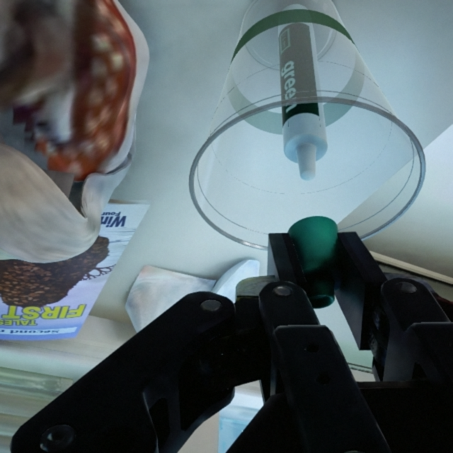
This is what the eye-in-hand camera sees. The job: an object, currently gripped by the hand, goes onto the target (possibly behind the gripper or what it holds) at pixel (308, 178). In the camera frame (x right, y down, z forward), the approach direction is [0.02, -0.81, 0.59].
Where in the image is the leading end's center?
(311, 229)

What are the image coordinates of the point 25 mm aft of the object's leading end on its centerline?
(317, 294)

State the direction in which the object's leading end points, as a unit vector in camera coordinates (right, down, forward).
[0.02, -0.81, 0.58]

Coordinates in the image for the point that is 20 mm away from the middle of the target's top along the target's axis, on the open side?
(312, 219)

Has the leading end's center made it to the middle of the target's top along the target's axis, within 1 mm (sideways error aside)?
No

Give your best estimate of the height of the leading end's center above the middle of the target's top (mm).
29.8 mm

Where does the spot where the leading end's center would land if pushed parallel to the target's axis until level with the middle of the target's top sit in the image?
(305, 166)

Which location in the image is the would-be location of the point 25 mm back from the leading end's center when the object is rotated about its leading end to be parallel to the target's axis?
(318, 294)

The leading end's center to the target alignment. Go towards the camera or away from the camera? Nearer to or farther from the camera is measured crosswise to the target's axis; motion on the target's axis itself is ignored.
Away

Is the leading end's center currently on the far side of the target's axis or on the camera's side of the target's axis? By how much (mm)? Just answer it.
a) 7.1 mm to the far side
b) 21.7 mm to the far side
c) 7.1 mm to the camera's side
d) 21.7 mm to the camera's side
c
